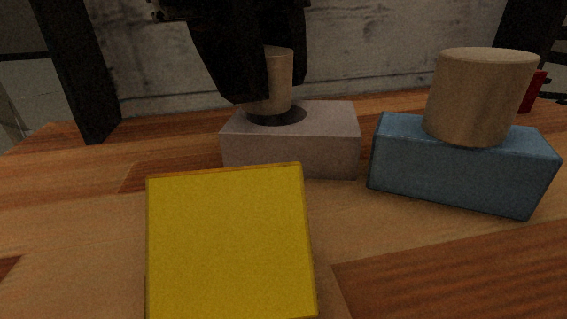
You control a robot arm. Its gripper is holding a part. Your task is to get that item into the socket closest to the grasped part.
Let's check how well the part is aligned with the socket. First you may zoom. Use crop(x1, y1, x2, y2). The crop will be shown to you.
crop(200, 20, 340, 160)
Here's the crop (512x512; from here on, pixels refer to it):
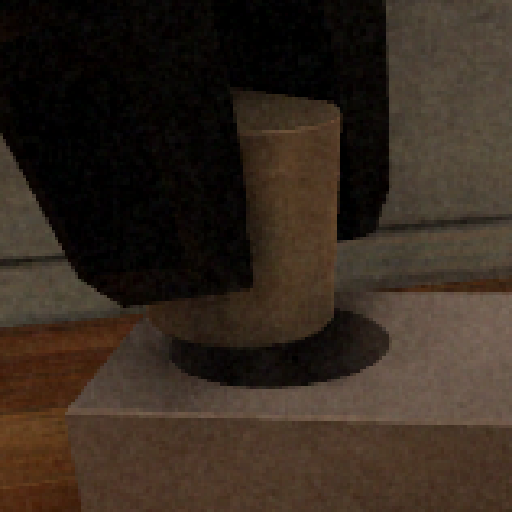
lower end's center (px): (240, 311)
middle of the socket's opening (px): (279, 342)
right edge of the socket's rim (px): (389, 336)
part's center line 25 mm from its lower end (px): (237, 140)
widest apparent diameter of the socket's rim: 222 px
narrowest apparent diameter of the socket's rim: 82 px
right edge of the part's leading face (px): (332, 311)
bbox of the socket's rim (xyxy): [168, 305, 390, 388]
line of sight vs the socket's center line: 69°
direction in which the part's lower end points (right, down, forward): [-0.02, 0.84, 0.55]
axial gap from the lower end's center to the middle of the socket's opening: 2.2 mm
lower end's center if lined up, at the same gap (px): (278, 328)
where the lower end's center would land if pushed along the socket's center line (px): (241, 325)
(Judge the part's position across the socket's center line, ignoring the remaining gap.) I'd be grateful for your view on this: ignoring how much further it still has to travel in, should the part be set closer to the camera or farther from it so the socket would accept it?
closer
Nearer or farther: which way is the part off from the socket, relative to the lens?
Farther
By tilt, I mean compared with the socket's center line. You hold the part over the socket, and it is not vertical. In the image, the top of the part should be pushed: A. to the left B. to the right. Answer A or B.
A
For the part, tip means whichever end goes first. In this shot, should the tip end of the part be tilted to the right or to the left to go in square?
It should be tilted to the right.
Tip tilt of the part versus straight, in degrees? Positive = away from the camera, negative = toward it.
+2°
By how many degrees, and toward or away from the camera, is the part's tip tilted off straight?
2 degrees, away from the camera.
